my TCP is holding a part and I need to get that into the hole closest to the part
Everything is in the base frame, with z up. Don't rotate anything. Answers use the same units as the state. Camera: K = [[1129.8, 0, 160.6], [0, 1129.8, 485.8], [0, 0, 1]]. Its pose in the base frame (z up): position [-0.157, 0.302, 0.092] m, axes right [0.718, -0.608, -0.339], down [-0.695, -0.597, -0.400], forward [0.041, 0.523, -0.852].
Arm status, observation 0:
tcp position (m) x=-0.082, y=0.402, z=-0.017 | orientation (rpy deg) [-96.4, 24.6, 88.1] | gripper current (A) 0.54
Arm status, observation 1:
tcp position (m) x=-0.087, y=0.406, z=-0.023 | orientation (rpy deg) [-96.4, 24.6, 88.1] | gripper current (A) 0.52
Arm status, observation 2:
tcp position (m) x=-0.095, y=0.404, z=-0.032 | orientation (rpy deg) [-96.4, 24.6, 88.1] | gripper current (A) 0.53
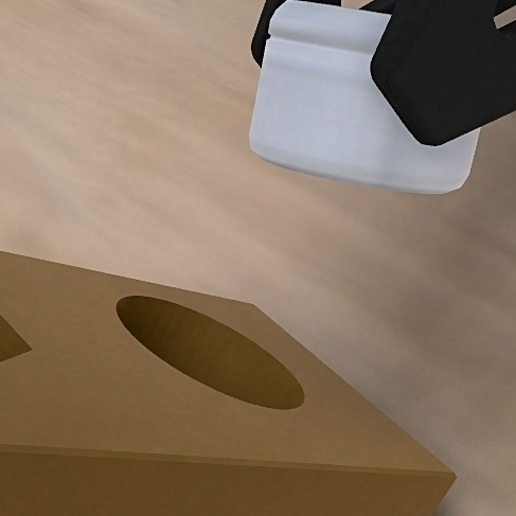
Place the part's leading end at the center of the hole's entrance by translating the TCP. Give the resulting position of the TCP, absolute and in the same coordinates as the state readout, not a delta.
x=-0.125, y=0.412, z=-0.051
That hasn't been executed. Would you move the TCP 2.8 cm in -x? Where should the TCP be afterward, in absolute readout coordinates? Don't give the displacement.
x=-0.123, y=0.404, z=-0.032
